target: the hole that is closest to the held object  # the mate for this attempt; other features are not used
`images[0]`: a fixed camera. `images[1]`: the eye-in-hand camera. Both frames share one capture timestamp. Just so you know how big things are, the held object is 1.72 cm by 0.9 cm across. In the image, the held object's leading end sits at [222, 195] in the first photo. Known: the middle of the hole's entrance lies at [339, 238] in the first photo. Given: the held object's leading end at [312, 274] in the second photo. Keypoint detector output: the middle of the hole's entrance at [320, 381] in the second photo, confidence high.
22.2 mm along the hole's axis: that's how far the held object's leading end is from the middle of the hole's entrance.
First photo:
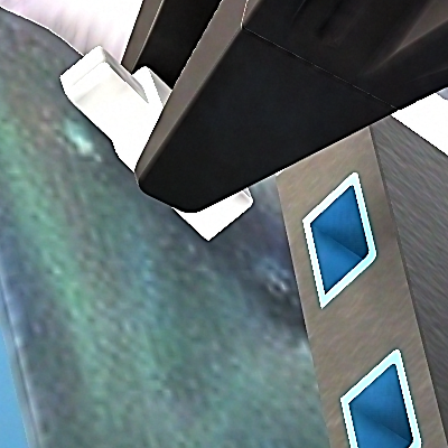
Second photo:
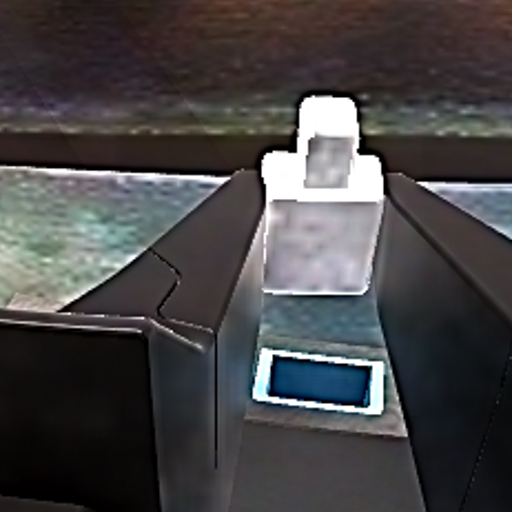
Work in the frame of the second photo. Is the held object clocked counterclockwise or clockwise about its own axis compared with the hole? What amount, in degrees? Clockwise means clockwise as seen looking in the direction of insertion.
counterclockwise, 7°

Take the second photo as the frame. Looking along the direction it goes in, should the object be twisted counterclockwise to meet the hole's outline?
No.

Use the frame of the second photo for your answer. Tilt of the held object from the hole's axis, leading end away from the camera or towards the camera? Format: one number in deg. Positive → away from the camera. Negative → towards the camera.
9

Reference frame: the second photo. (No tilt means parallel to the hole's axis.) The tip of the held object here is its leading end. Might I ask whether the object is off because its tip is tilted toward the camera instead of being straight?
No

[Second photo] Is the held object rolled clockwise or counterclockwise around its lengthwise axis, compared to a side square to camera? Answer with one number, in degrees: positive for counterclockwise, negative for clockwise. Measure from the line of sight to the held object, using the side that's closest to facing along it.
7
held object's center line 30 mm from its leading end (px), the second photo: [329, 128]
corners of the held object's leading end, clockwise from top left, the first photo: [188, 184], [233, 147], [257, 206], [211, 243]
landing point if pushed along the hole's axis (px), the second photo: [300, 365]
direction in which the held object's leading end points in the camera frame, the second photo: [-0.02, 0.79, 0.61]
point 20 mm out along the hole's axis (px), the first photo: [244, 174]
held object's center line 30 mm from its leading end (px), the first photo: [94, 73]
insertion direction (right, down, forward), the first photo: [0.68, 0.50, 0.53]
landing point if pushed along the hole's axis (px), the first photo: [328, 265]
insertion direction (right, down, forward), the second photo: [-0.03, 0.88, 0.48]
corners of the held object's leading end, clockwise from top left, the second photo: [259, 251], [362, 254], [367, 296], [258, 294]

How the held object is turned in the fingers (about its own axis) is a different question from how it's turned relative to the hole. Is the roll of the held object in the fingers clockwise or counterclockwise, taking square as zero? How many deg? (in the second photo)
clockwise, 1°
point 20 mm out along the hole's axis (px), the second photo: [332, 299]

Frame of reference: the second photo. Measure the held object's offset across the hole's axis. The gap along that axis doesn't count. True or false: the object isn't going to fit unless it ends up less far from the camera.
True

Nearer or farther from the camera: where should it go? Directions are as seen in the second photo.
nearer
